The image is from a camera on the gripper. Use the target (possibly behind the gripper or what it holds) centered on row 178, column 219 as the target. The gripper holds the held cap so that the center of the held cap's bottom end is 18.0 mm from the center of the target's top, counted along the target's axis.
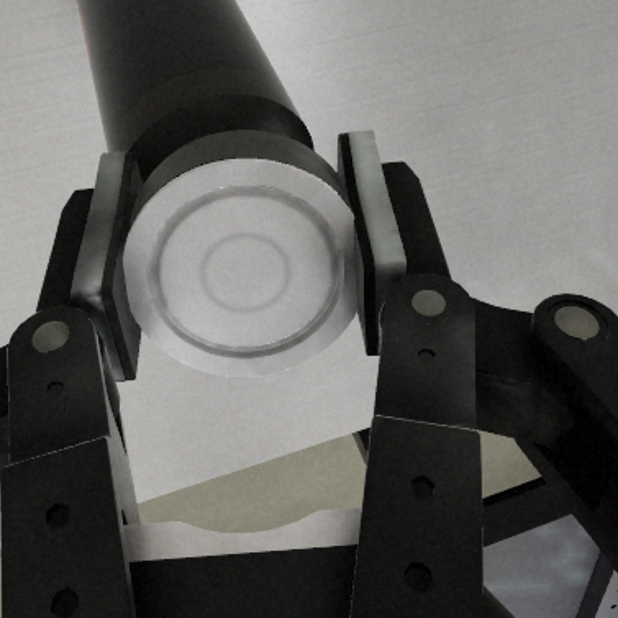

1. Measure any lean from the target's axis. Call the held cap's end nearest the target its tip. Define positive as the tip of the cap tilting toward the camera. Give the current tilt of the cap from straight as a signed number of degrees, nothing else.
-20
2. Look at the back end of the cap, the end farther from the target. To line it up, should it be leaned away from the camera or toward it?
Away
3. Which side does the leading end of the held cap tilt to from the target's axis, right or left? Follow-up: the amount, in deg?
right, 9 degrees
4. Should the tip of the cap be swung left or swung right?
It should be swung left.
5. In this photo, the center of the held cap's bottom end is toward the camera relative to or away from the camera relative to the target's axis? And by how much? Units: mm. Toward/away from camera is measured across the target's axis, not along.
toward, 2 mm
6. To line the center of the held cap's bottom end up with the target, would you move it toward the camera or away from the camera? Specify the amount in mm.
away, 2 mm
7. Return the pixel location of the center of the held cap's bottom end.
[244, 235]
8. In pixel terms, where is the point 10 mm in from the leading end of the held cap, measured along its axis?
[245, 264]
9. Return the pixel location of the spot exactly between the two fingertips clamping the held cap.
[242, 171]
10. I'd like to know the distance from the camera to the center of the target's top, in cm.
15.6 cm
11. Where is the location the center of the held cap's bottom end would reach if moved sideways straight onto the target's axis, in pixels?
[242, 242]
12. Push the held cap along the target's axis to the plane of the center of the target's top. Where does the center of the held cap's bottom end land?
[220, 172]
